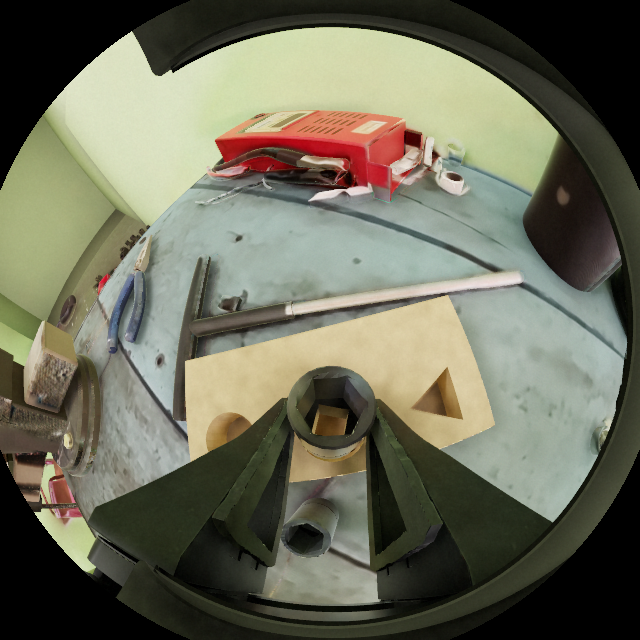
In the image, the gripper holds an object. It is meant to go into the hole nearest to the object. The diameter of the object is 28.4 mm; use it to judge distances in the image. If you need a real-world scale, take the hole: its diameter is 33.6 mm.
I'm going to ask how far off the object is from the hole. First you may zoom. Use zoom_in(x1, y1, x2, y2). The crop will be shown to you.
zoom_in(260, 360, 390, 490)
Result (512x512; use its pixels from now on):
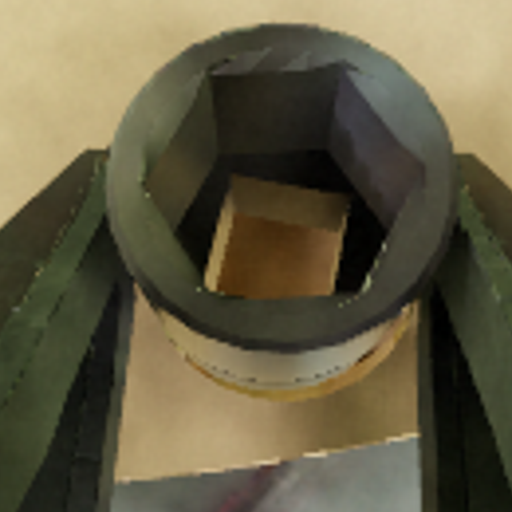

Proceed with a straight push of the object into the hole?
Not yet. Swing the object's back end 8.6 degrees to the left and 13.1 degrees toward the bottom of the picture, pivoting on its leading end. Then push it straight in.

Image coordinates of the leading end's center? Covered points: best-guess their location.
(275, 272)

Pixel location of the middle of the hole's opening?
(282, 269)

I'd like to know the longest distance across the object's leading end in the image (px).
246 px

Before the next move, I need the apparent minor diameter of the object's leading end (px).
231 px

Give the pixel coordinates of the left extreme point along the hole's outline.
(148, 267)

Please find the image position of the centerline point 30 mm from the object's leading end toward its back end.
(281, 203)

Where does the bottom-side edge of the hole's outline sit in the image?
(283, 401)

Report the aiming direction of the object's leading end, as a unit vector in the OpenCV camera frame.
[0.02, 0.62, 0.79]

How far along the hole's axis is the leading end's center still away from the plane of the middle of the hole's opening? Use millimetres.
Unclear when looking along the axis: probably 0 to 10 mm. A look from the side would settle it.

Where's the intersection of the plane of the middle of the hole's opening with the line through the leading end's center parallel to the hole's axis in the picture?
(282, 271)

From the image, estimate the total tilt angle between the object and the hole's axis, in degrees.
15.8 degrees
